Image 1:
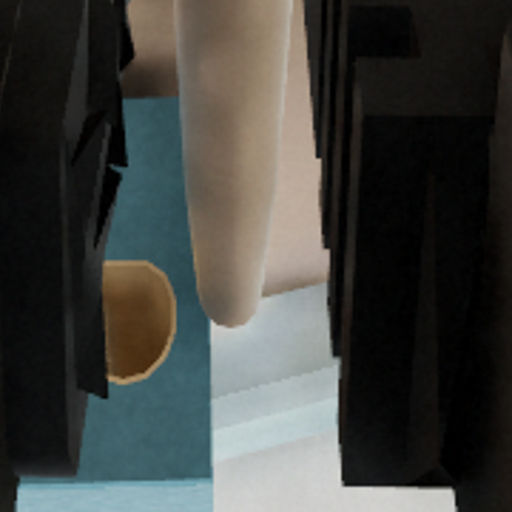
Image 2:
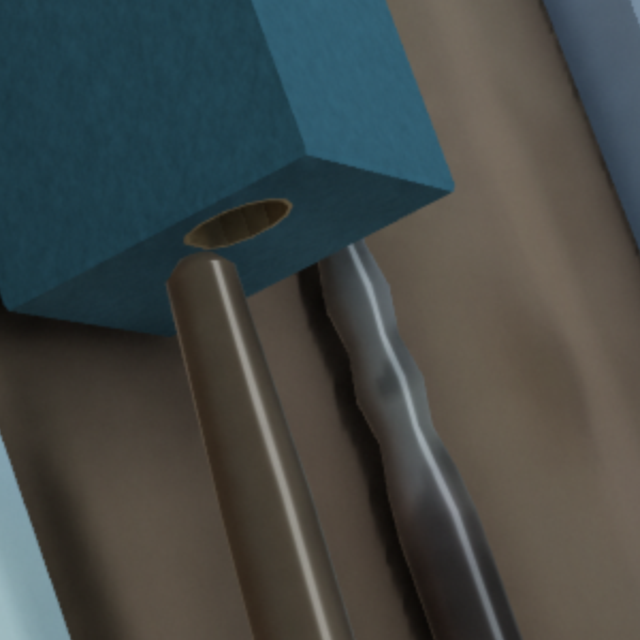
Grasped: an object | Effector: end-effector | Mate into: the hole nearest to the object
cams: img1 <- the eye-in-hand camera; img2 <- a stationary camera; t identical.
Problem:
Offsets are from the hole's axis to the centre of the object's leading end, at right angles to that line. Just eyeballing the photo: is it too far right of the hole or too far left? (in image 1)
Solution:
It's too far right.
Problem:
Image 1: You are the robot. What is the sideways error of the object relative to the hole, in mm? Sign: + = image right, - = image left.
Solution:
+9.7 mm
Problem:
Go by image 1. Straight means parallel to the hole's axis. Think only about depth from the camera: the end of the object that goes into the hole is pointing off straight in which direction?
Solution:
Toward the camera
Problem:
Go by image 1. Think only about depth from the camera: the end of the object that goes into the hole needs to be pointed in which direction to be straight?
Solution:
Away from the camera
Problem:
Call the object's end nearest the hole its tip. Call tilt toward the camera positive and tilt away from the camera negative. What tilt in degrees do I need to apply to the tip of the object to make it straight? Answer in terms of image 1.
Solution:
-5°
